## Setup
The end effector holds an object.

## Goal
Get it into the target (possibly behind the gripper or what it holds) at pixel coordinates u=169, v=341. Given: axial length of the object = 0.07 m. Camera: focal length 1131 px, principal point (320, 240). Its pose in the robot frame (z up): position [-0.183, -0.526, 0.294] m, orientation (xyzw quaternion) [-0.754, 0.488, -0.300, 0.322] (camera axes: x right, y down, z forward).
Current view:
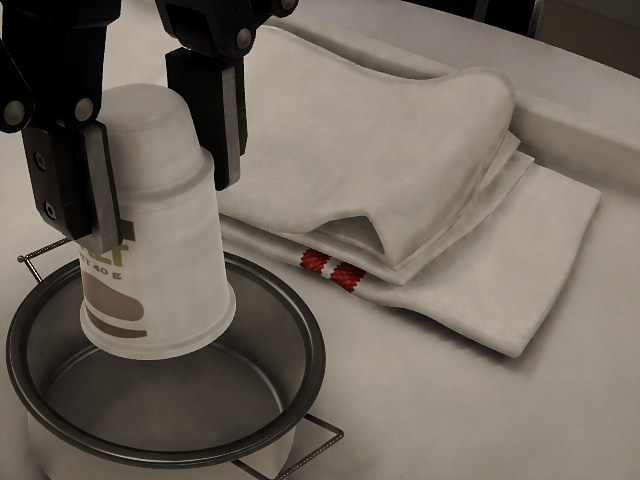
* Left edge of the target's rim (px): (24, 332)
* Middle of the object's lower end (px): (158, 311)

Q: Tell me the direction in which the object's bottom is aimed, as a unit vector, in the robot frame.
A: [-0.02, -0.17, -0.98]

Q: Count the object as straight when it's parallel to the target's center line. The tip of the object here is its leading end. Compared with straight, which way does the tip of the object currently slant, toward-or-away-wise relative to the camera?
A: Toward the camera

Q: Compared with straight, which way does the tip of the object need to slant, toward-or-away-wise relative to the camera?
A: Away from the camera
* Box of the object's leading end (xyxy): [81, 267, 236, 360]

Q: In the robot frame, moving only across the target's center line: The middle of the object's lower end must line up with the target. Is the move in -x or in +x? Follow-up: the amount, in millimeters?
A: 9.2 mm +x

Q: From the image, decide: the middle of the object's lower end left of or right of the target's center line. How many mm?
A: 3.8 mm left

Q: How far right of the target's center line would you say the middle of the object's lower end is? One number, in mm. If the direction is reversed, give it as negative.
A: -3.8

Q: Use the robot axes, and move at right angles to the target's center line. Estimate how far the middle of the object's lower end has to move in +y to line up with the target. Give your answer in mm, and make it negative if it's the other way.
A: 0.0
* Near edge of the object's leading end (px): (153, 360)
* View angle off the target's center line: 46°

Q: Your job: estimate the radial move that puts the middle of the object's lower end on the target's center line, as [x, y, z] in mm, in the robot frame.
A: [9.2, 0.0, 0.0]

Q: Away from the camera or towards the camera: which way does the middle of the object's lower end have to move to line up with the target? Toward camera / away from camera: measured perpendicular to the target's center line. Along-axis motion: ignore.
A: Away

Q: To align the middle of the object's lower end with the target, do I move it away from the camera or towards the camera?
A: Away
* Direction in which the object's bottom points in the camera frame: [0.02, 0.83, 0.56]
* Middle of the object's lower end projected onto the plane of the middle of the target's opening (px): (155, 359)

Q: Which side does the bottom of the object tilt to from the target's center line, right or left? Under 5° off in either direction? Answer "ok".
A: Right

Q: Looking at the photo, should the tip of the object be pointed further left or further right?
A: It should be pointed further left.
